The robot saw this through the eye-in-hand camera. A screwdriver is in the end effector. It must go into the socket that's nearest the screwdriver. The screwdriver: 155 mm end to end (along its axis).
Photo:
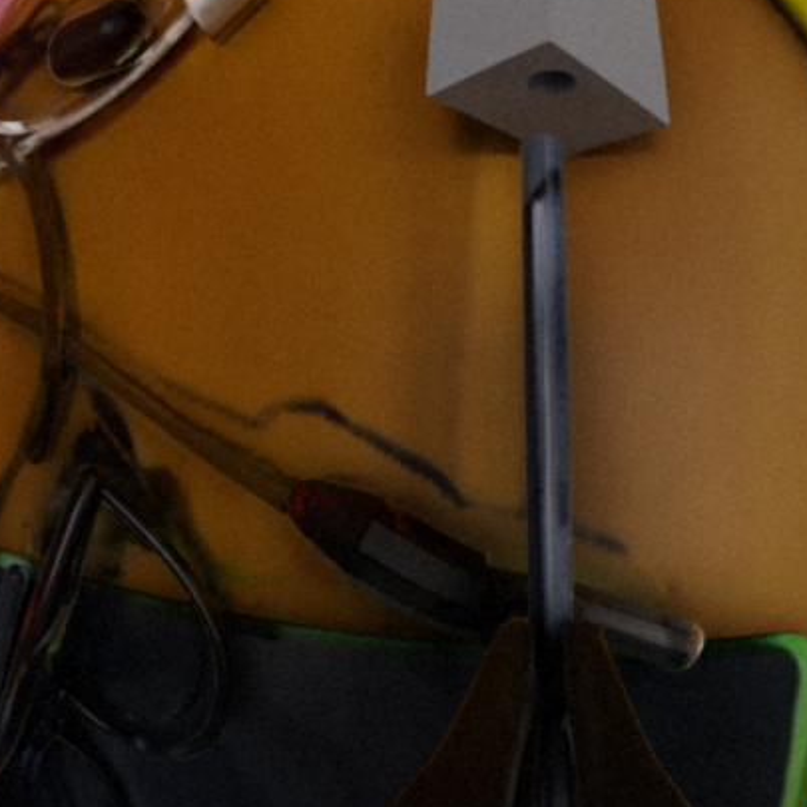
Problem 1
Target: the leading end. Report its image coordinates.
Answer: (541, 142)
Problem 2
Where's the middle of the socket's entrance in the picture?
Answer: (552, 82)
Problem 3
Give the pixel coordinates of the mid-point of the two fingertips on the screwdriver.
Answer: (550, 644)
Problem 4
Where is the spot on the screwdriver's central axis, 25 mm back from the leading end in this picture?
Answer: (544, 285)
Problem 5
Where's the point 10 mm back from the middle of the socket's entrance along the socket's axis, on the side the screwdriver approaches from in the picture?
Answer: (553, 134)
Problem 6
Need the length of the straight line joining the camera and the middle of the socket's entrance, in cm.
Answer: 11.0 cm
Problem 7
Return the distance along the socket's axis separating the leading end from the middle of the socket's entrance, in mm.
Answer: 9.8
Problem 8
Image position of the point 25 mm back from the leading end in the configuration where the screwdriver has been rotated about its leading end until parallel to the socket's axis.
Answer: (544, 285)
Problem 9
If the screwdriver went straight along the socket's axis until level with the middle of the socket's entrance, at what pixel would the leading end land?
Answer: (540, 92)
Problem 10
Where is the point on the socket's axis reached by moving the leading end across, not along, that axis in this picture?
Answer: (553, 133)
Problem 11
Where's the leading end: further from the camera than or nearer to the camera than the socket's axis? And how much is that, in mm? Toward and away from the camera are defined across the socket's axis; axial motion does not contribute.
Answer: 3.6 mm further
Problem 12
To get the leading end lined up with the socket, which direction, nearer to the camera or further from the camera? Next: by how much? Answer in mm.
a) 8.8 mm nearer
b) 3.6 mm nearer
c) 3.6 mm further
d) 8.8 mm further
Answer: b
